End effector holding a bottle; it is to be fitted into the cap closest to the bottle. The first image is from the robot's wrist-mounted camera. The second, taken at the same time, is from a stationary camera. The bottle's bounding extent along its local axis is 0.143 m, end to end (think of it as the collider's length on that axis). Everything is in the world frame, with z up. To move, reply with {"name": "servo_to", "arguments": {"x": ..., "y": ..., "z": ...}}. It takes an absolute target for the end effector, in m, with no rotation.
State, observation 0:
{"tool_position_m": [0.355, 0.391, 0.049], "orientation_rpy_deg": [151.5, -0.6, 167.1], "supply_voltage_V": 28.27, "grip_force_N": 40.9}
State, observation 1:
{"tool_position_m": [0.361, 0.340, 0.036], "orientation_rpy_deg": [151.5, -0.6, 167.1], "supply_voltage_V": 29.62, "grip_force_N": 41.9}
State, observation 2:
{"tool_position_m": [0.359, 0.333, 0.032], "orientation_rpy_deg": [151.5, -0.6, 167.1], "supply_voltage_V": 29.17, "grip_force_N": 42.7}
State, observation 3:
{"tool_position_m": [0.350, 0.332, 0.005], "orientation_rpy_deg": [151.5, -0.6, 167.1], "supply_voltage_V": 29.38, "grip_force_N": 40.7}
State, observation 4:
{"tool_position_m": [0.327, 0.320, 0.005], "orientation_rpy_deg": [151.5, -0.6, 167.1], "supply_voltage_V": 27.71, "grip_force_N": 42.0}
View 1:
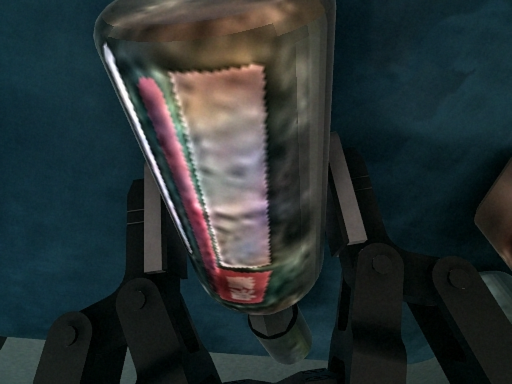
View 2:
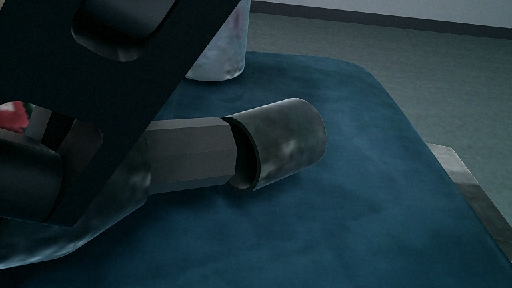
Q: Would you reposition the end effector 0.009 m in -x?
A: {"name": "servo_to", "arguments": {"x": 0.318, "y": 0.320, "z": 0.005}}
